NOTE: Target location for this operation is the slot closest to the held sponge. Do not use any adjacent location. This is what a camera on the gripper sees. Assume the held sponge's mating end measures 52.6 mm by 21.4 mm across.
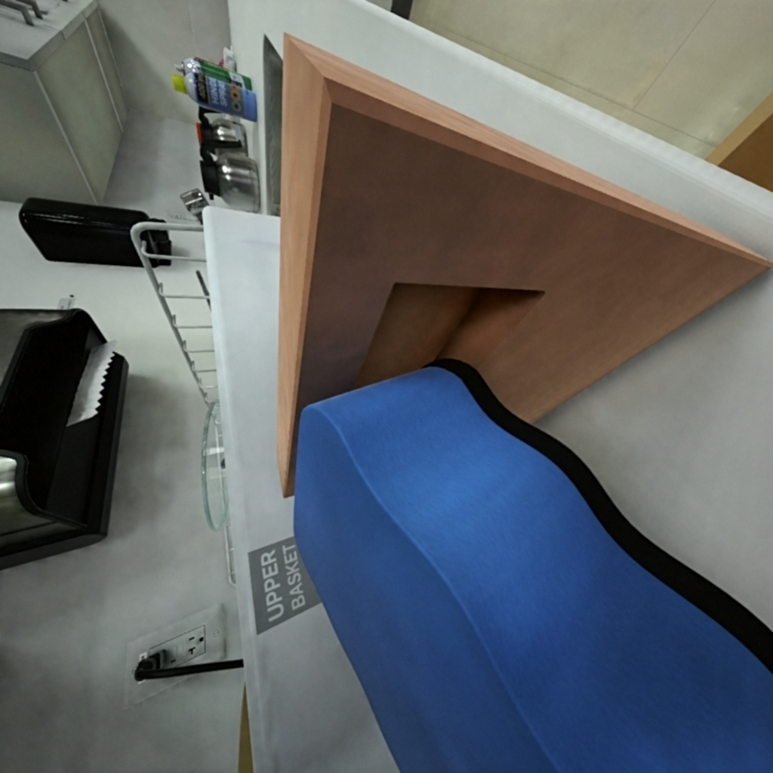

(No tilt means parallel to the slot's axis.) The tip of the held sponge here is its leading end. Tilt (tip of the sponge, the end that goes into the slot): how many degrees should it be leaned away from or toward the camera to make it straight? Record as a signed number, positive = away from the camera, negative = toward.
-2°
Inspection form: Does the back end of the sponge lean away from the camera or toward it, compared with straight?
The back end leans 2° toward the camera.
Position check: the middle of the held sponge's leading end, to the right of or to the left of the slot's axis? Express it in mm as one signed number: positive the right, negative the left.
-13.7
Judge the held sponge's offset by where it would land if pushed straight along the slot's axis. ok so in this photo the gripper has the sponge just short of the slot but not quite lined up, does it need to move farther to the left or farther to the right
farther to the right
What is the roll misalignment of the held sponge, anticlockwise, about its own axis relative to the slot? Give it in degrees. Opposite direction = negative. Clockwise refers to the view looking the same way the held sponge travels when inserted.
-1
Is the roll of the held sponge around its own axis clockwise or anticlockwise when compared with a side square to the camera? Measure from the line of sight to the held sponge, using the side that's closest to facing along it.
clockwise
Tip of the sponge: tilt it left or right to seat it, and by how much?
Right by 16°
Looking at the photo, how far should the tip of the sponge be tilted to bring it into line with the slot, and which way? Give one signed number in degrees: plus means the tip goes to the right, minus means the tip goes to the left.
16°
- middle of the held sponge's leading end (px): (348, 460)
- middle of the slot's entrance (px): (402, 405)
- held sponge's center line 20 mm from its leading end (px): (416, 563)
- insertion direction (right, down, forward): [-0.35, -0.81, 0.47]
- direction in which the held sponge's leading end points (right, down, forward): [-0.59, -0.66, 0.46]
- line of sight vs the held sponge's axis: 70°
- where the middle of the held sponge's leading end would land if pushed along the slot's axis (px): (338, 428)
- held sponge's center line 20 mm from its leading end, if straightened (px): (384, 583)
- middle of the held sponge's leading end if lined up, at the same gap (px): (415, 434)
